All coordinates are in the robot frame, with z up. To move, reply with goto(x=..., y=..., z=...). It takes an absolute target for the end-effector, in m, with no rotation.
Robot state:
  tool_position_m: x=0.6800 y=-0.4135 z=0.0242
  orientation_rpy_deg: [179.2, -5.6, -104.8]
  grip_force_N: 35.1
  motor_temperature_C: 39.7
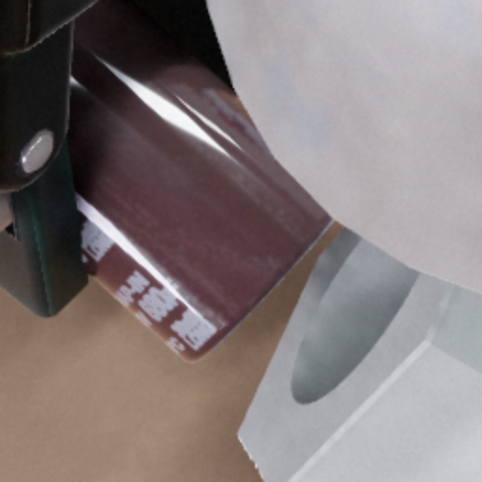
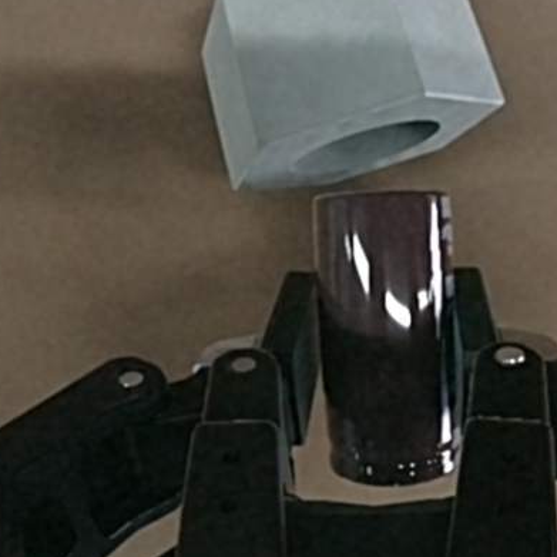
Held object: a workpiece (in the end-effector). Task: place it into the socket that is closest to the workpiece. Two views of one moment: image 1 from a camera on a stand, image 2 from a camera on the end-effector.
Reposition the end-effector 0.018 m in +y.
goto(x=0.6800, y=-0.3955, z=0.0242)
